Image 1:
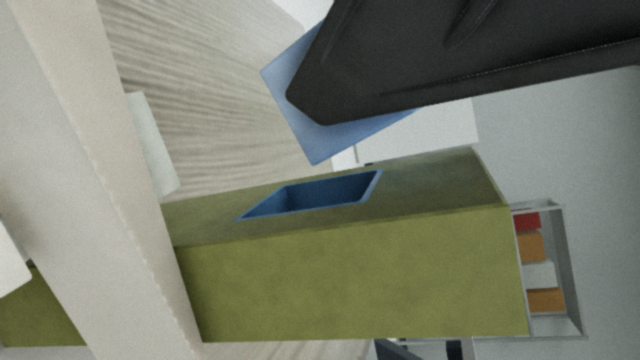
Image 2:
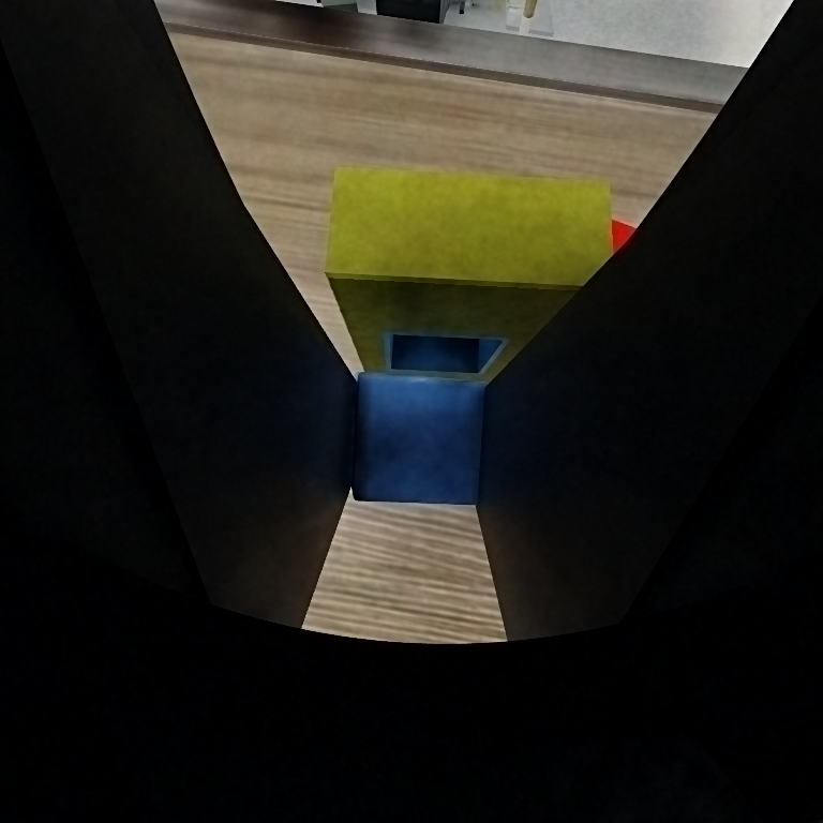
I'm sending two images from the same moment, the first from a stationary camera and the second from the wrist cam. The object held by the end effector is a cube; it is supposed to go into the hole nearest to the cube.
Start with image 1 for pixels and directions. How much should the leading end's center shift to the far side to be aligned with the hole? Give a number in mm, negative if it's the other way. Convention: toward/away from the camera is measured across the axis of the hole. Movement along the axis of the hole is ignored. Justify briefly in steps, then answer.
Image 1: leading end at (377, 131), hole at (314, 192)
Image 2: leading end at (414, 375), hole at (439, 356)
Let g be the gap along the axis, d the offset away from image 1's camera, and s the offset to the right in image 1
s ≈ 20.3 mm
In image 1 it looks 11.8 mm out along the axis: 0.98 g + 0.21 d - 0.02 s = 11.8
In image 2 it looks -6.2 mm across the axis (right is positive): -0.98 d - 0.19 s = -6.2
Solving: g = 11.9 mm, d = 2.4 mm
So: -2.4
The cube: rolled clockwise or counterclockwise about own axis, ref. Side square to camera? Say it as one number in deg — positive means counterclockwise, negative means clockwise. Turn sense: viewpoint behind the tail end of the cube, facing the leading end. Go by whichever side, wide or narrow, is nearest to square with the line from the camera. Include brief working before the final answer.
Across its leading end, its midline runs from (332, 154) to (429, 104)
Square to the camera, that would run from (328, 157) to (429, 103)
So it's rolled about 20° clockwise
So: -20
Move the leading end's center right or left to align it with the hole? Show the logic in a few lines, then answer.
Leading end at (377, 131), hole at (314, 192)
Gap along the axis ≈ 12.0 mm
Pushed straight in, it lands at (386, 173)
Its miss has a component of 73.7 px right
Scale that way ≈ 3.63 px/mm
Offset = 73.7 / 3.63 = 20.3 mm
So: Left
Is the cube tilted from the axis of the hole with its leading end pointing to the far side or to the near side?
Near side
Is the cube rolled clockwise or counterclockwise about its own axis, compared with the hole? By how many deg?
Clockwise, 9°
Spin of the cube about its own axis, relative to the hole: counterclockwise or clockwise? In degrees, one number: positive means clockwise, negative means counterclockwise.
9
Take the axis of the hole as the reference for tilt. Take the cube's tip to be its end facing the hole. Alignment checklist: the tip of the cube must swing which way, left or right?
left
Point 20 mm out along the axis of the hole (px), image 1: (296, 120)
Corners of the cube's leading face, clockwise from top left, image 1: (310, 168), (350, 144), (438, 98), (417, 112)
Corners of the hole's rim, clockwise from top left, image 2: (386, 334), (503, 340), (480, 373), (391, 368)
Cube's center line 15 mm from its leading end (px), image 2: (409, 434)
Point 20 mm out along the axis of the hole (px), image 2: (437, 420)
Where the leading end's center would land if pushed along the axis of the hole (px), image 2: (416, 330)
